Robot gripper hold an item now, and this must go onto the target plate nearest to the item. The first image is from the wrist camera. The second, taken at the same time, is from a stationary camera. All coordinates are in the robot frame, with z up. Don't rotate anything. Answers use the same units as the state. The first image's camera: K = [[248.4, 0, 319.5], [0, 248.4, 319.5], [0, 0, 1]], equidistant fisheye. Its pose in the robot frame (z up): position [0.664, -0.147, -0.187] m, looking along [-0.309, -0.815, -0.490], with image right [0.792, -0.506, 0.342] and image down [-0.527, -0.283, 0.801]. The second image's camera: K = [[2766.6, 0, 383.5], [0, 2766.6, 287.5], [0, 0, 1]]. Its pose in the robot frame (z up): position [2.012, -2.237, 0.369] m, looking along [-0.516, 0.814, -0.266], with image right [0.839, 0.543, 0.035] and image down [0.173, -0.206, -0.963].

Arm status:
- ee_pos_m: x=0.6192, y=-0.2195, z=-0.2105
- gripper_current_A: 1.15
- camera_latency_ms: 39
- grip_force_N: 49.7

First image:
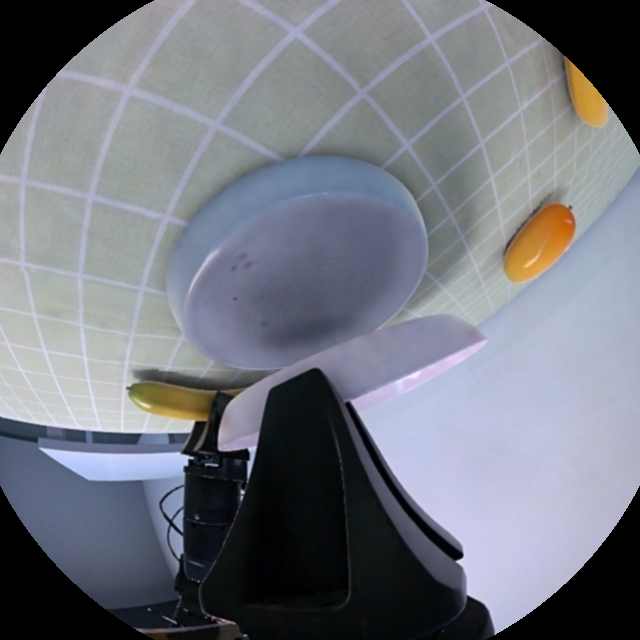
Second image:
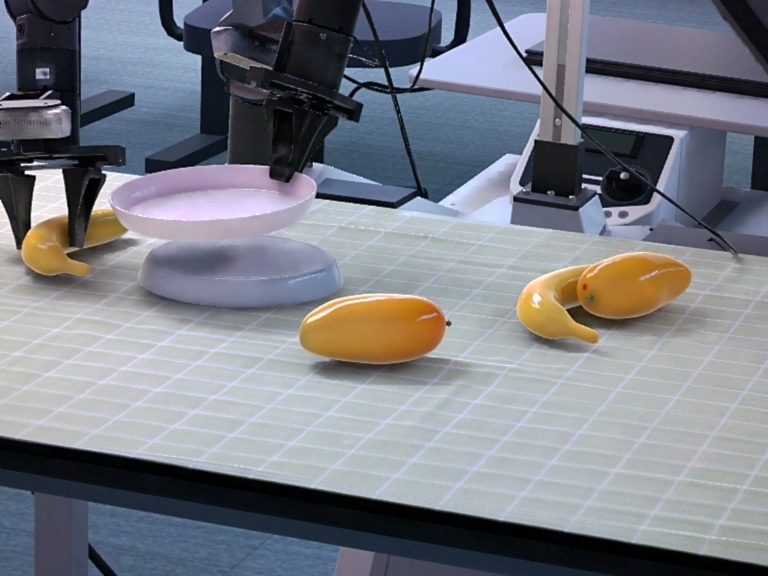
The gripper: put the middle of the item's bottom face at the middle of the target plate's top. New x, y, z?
x=0.6294, y=-0.1915, z=-0.2508
